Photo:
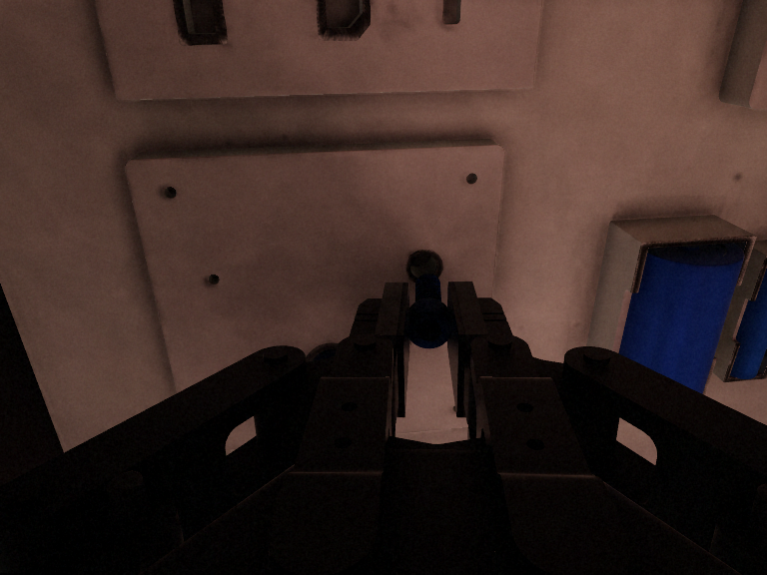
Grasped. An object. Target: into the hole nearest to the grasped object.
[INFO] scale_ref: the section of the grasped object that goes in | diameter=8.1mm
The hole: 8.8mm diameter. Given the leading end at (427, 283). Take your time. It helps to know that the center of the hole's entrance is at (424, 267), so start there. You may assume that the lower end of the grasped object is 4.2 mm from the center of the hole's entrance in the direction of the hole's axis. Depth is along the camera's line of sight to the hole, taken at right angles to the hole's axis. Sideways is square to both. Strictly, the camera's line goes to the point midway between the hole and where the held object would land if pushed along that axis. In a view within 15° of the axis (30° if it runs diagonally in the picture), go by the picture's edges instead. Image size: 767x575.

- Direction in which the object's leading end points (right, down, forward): [0.06, -0.48, 0.88]
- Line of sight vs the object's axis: 28°
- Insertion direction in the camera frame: [-0.12, -0.45, 0.88]
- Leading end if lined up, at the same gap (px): (426, 272)
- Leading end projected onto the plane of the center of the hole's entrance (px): (425, 278)

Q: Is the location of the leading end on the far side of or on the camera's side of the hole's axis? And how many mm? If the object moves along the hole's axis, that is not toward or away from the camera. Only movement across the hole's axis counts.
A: Far side, 4.0 mm

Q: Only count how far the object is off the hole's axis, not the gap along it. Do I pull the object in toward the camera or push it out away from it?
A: Pull it in toward the camera, 4.0 mm.

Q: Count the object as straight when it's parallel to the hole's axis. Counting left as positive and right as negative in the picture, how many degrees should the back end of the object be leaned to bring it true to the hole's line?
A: -10°

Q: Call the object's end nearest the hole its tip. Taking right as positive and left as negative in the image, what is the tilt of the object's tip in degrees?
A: 10°
